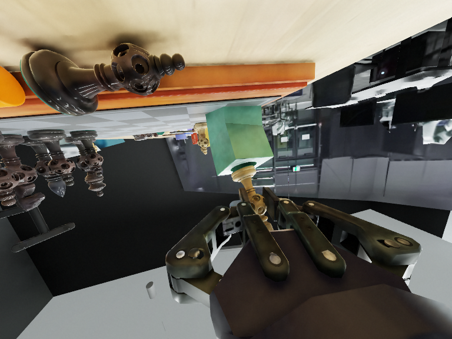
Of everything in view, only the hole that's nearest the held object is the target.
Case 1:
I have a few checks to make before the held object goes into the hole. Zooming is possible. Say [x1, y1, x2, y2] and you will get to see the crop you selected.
[200, 130, 300, 230]
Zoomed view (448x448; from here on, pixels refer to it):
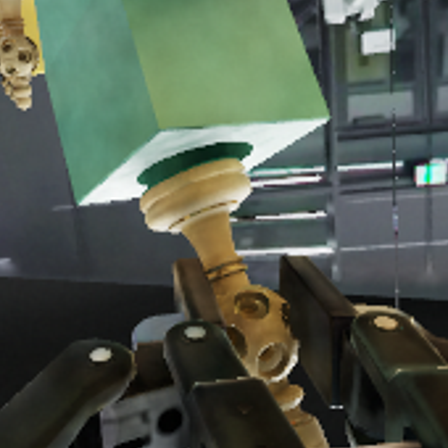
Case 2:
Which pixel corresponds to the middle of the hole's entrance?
(194, 165)
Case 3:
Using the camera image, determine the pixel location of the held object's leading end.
(189, 178)
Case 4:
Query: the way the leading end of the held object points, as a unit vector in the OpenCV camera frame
[-0.32, -0.91, 0.26]
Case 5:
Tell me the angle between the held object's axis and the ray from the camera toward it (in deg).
77
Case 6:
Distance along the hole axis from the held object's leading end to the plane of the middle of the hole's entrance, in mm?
4.4 mm
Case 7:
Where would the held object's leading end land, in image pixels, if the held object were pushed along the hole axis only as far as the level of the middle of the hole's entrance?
(184, 163)
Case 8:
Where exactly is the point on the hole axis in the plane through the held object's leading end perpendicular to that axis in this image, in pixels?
(199, 180)
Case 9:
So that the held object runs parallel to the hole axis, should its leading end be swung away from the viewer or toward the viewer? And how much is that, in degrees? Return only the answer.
1 degree away
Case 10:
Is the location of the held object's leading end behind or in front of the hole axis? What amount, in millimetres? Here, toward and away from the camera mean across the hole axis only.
Can't tell exactly from this view: probably between 14.0 mm in front and 1.0 mm in front. I'd look again from closer, or from another side.
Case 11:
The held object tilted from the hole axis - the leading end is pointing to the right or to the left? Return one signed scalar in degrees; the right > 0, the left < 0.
-4
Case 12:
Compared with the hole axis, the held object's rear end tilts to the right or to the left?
Right
